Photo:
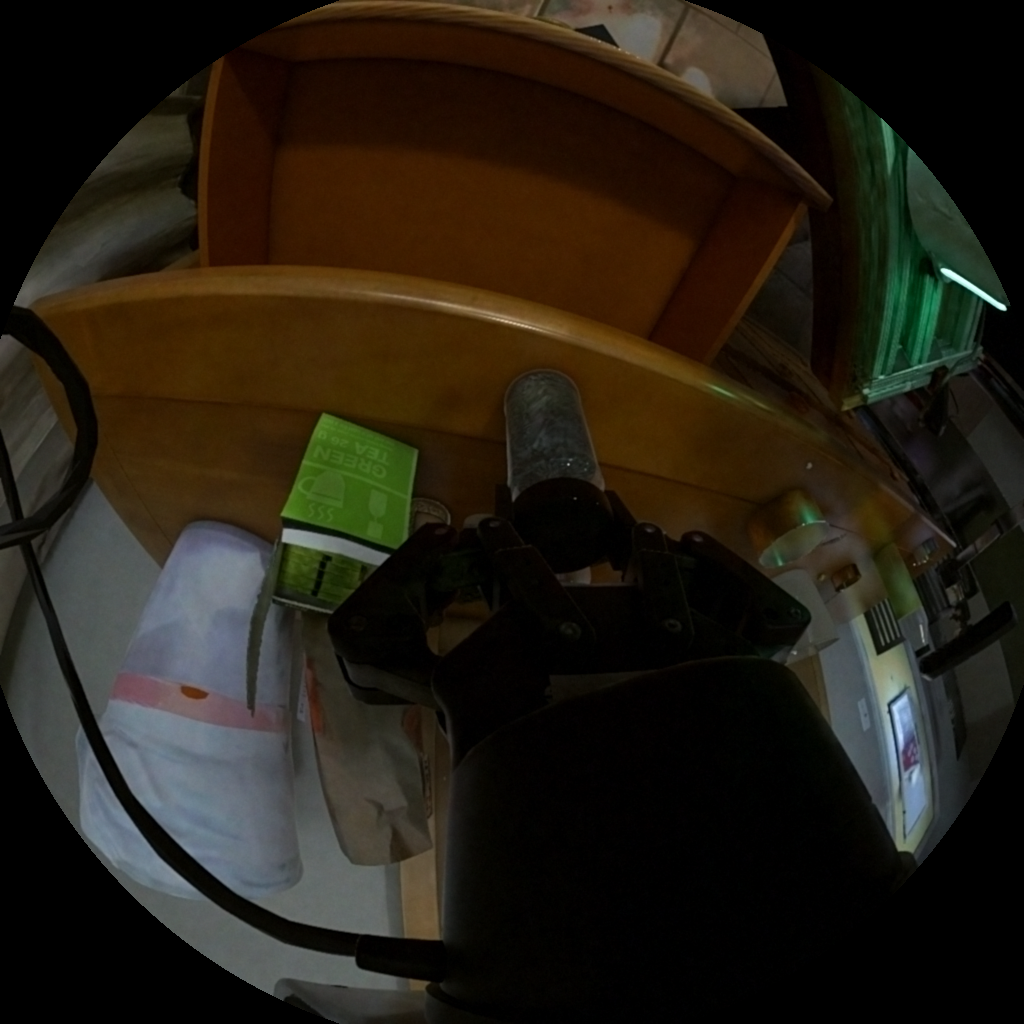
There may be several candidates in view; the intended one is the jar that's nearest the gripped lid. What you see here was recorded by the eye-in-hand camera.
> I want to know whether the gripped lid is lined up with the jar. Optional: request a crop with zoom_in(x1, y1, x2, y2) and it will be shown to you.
zoom_in(500, 410, 700, 610)
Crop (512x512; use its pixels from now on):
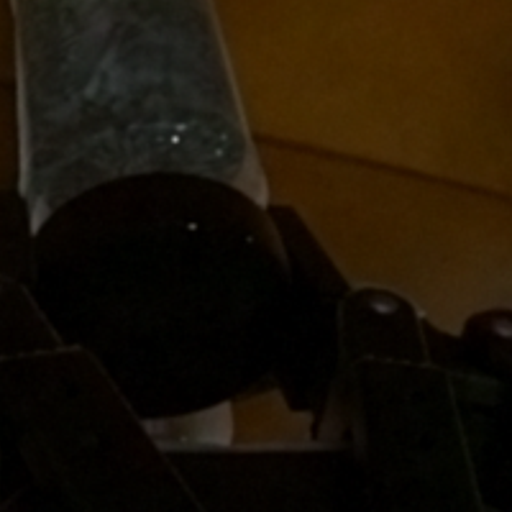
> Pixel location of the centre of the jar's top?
(145, 218)
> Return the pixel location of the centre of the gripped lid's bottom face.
(152, 278)
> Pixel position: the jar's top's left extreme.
(22, 236)
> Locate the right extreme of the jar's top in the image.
(268, 200)
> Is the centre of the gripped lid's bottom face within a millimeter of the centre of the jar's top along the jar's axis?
No
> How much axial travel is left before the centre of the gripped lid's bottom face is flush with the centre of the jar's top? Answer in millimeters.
13.2 mm
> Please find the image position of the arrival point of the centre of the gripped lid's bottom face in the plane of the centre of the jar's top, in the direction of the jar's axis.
(143, 217)
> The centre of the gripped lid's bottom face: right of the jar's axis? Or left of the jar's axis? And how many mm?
Left, 0.3 mm
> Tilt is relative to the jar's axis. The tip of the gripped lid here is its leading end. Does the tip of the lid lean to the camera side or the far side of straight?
It leans to the far side, by 11°.
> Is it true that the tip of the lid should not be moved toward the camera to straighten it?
No
